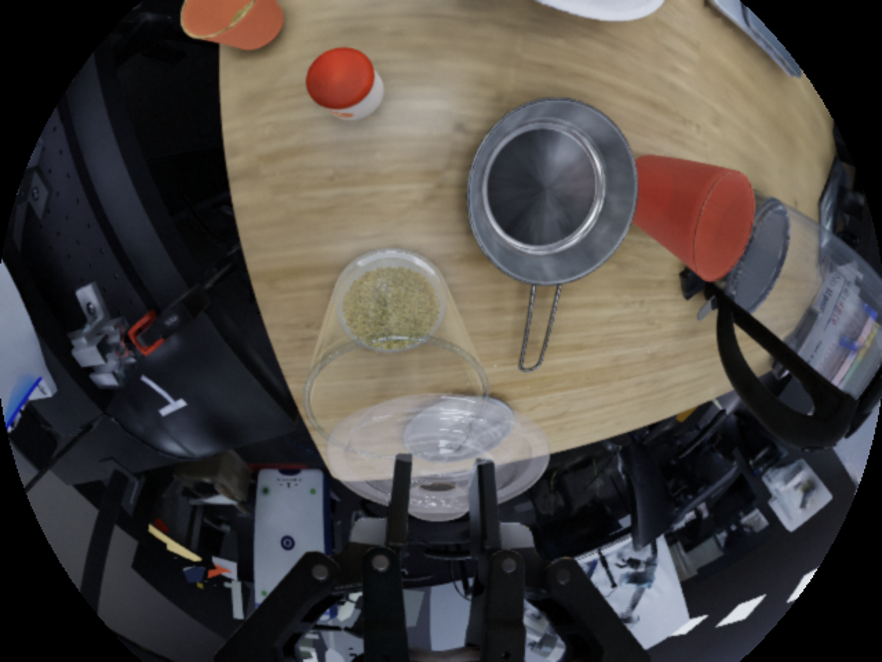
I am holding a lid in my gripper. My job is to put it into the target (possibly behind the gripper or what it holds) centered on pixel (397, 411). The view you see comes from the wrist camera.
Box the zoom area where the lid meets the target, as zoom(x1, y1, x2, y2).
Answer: zoom(230, 170, 650, 590)
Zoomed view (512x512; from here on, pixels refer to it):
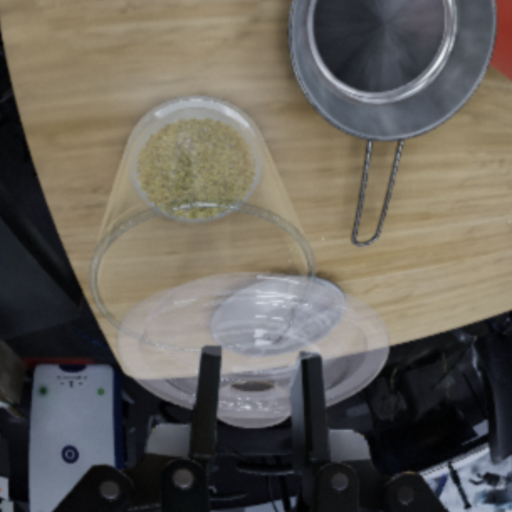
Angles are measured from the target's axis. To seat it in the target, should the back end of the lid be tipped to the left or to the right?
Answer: right
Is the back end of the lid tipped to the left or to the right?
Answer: left
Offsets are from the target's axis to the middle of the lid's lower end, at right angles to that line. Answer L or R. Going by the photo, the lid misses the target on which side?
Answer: R
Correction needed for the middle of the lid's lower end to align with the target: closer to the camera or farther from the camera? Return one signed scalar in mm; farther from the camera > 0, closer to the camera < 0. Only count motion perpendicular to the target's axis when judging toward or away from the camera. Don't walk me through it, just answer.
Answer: -7.0
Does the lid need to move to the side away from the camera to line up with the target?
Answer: No
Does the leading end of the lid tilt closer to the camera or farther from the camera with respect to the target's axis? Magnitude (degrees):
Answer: 0°
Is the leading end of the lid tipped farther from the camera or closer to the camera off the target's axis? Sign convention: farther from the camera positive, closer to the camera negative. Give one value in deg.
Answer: 0
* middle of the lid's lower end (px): (253, 338)
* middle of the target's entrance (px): (204, 294)
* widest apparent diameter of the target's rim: 212 px
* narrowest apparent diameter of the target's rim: 138 px
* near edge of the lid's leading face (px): (249, 268)
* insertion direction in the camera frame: [-0.16, -0.59, 0.79]
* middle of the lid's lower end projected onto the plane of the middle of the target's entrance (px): (246, 300)
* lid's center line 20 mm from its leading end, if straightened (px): (262, 388)
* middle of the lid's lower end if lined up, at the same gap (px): (207, 333)
